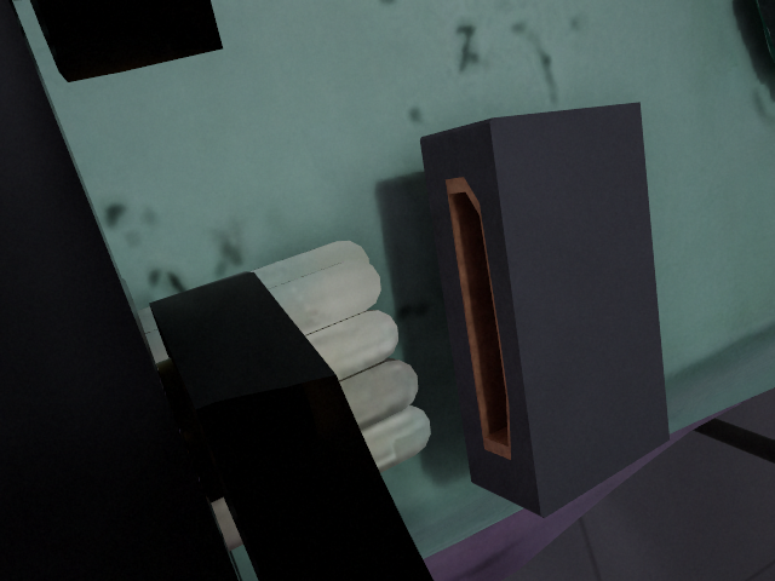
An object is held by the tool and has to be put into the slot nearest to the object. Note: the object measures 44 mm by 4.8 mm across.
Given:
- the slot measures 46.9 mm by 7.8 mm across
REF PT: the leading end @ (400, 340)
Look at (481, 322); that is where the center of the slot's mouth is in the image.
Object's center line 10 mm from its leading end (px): (354, 359)
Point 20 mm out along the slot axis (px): (390, 353)
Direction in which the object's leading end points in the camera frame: [0.87, -0.34, 0.36]
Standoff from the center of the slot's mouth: 8.1 mm
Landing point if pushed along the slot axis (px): (432, 329)

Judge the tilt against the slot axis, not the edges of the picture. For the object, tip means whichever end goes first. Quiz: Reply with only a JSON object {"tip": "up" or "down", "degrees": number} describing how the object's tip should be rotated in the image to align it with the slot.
{"tip": "down", "degrees": 4}

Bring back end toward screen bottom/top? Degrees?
Toward screen top, 4°

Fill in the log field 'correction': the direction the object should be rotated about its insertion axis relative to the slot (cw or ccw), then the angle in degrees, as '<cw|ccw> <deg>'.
cw 7

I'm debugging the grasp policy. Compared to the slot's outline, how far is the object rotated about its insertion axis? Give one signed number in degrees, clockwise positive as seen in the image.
-7°

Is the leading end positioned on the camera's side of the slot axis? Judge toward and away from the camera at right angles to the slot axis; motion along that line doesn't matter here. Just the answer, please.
No

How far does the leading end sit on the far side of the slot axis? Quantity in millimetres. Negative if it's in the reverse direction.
15.4

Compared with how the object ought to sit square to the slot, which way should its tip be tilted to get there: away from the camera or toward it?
Away from the camera

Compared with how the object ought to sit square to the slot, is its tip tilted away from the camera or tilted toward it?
Toward it
